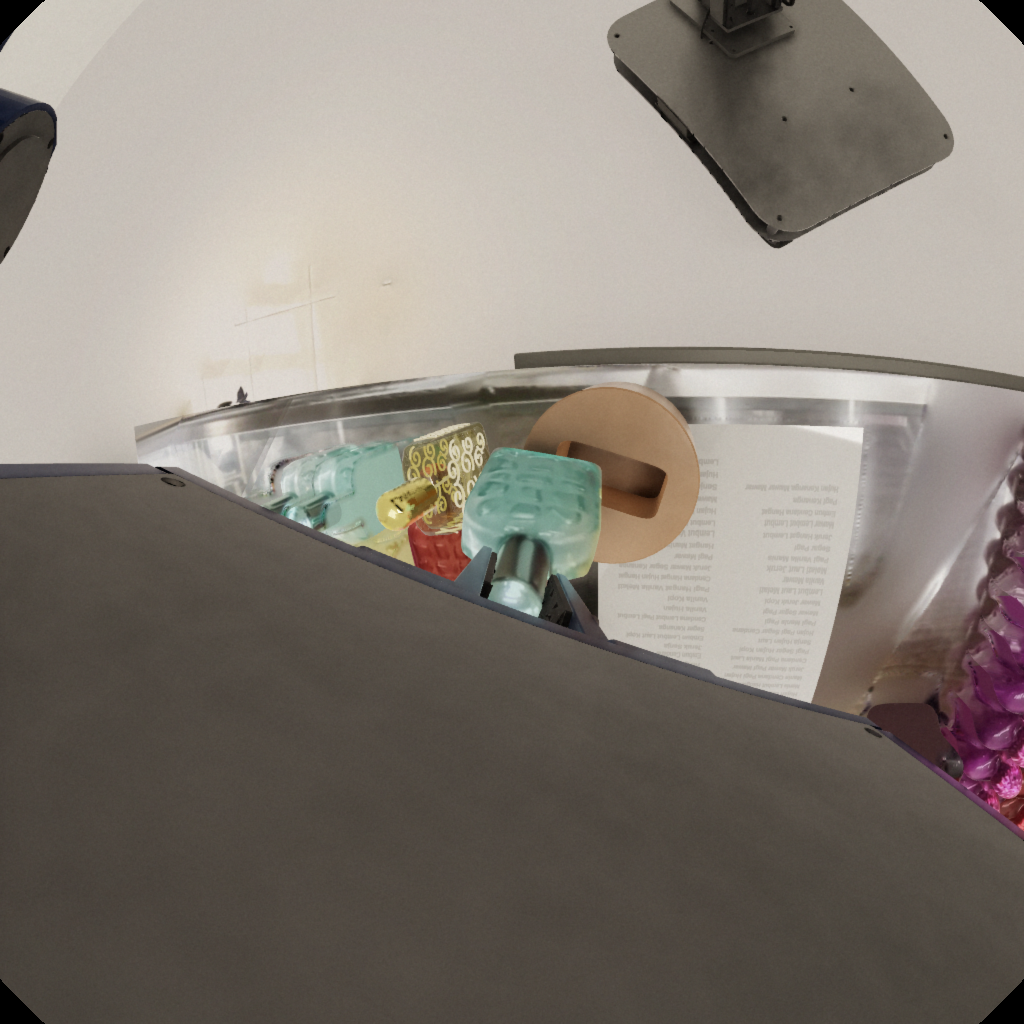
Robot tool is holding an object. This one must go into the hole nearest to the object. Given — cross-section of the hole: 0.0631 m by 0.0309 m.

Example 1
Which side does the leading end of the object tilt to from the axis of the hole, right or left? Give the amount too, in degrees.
Left, 9 degrees
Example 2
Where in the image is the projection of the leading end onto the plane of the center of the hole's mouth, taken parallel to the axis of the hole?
(549,471)
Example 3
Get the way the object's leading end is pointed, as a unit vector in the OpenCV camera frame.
[0.17, -0.49, 0.86]
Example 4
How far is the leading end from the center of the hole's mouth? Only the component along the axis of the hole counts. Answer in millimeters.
9.6 mm
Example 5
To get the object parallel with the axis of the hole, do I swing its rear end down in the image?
No
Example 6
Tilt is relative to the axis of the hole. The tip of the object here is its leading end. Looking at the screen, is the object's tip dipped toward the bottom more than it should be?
No
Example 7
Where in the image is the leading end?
(544,475)
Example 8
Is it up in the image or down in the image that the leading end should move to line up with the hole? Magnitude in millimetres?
Down, 1.4 mm
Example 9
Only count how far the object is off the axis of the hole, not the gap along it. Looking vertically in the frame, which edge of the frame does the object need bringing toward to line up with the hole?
The bottom edge
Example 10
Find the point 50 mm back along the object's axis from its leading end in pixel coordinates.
(532,522)
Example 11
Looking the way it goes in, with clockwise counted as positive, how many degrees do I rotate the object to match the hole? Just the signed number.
+4
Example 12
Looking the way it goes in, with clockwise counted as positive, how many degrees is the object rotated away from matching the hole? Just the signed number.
-4
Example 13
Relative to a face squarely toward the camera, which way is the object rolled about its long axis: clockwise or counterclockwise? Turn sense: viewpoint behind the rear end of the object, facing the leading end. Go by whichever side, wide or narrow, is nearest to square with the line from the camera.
Counterclockwise
